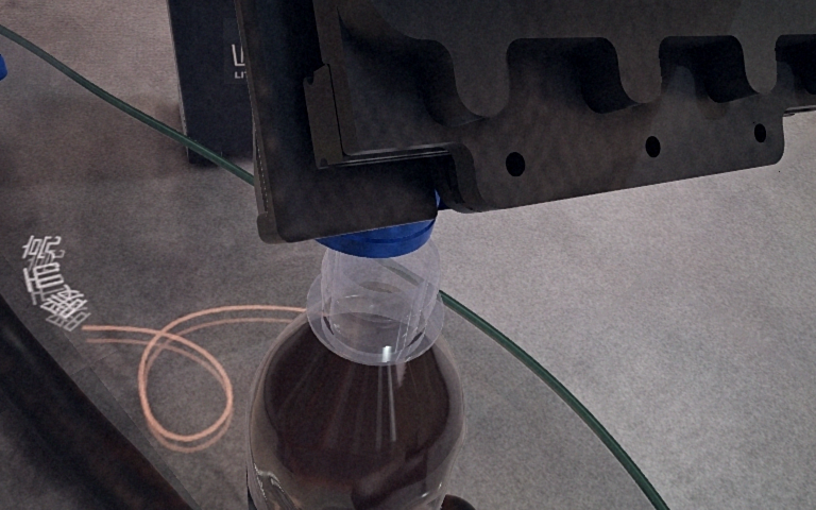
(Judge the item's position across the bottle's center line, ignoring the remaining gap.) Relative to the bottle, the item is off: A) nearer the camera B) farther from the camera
B
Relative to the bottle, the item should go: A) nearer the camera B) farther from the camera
A
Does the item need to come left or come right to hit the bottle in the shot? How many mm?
Right, 6.1 mm
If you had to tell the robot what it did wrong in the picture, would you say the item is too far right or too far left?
I'd say it's too far left.
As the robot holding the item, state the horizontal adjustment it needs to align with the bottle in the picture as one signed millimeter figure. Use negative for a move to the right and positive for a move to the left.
-6.1 mm
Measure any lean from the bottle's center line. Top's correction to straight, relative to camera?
8° toward the camera.
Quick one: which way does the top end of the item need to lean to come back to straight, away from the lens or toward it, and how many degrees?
Toward the lens, 8°
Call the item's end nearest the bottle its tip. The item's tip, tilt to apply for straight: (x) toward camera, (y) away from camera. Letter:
y
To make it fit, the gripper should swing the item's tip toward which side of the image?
Right
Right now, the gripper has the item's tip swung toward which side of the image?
Left
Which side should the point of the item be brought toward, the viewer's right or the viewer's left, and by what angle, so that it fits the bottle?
The viewer's right, 3°
